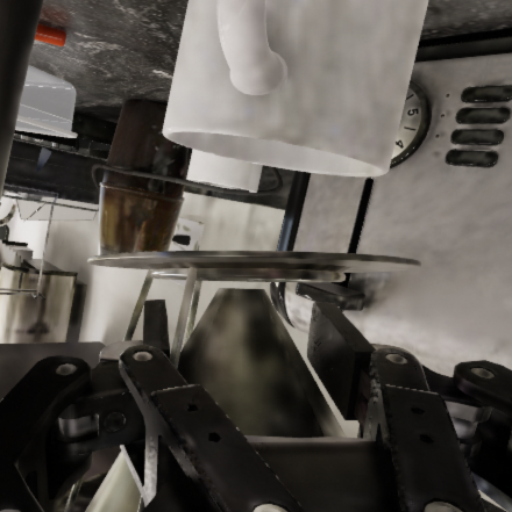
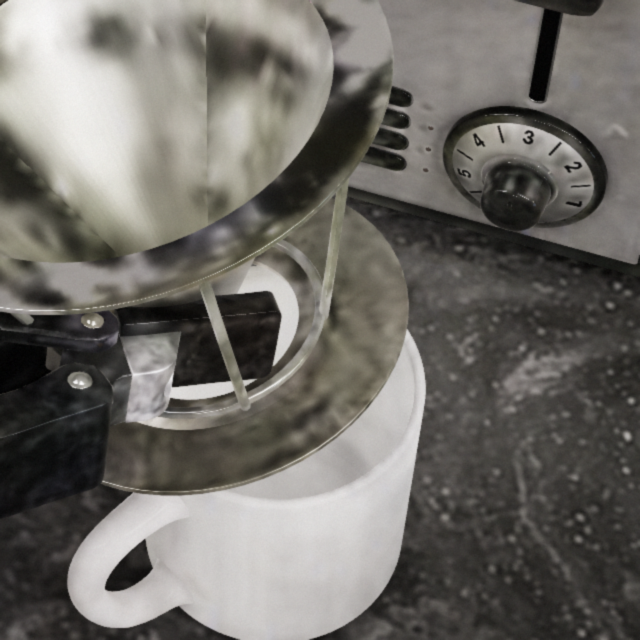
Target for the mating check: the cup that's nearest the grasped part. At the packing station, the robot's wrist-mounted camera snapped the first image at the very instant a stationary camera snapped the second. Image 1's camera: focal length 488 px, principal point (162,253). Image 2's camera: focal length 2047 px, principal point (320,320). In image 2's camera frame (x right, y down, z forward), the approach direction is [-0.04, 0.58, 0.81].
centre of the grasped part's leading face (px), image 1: (245,262)
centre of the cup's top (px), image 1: (270,156)
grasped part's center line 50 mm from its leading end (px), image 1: (243,420)
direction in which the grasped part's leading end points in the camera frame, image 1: [0.02, -1.00, 0.07]
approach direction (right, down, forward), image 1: [0.19, -0.97, -0.12]
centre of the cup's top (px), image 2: (279,379)
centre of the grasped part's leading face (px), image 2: (209,331)
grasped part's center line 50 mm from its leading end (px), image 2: (158,192)
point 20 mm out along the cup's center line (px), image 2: (280,336)
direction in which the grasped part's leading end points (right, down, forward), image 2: [0.20, 0.64, 0.74]
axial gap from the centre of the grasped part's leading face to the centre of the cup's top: 37 mm
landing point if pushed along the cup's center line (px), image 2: (210,412)
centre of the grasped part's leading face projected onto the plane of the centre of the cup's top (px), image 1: (270,148)

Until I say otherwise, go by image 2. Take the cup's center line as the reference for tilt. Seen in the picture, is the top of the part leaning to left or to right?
left

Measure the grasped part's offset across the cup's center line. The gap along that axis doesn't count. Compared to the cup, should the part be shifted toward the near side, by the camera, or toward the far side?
Toward the far side, 11 mm.

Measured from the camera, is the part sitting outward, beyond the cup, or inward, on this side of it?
Inward

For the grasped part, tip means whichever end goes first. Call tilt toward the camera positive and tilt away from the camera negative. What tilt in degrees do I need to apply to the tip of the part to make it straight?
-6°

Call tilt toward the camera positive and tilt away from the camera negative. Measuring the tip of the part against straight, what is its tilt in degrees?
+6°

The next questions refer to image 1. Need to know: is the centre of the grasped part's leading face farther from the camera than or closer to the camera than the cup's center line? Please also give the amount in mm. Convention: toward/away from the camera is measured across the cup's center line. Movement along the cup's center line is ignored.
closer, 21 mm
